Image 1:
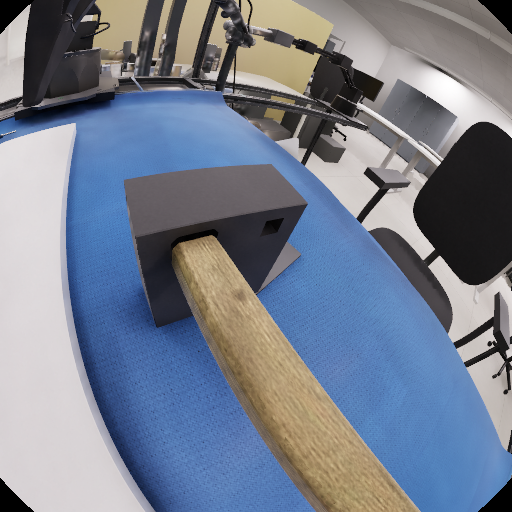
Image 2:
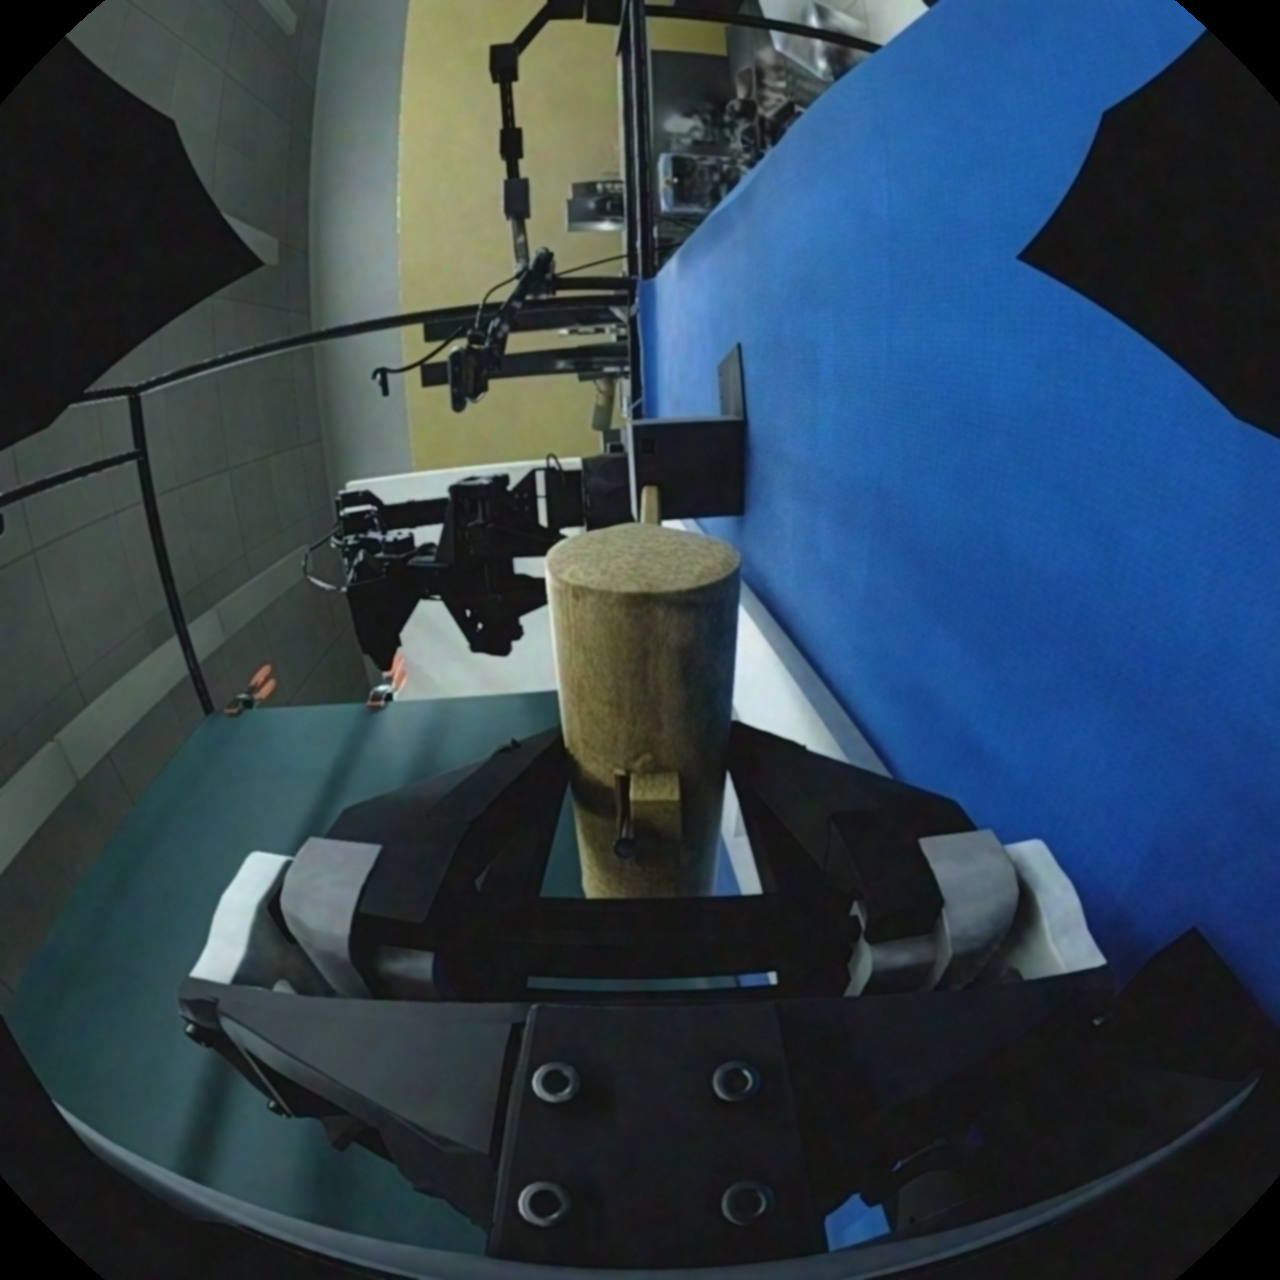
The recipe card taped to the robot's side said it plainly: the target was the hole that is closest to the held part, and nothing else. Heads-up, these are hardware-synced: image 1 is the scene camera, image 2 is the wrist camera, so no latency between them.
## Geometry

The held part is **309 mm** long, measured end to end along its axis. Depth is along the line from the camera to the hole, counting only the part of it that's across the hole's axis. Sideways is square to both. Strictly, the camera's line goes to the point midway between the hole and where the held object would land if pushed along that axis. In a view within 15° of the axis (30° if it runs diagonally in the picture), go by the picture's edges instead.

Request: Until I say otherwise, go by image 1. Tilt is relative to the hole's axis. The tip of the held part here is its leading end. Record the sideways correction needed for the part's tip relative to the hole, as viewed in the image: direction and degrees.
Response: Right, 2.6°
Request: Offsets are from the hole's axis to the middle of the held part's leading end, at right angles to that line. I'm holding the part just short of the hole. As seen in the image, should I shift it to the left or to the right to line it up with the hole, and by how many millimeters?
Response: To the right, 1 mm
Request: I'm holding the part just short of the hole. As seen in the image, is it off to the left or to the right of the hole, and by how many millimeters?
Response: To the left, 1 mm
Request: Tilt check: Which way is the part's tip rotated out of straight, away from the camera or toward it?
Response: The tip is rotated 7.7° away from the camera.
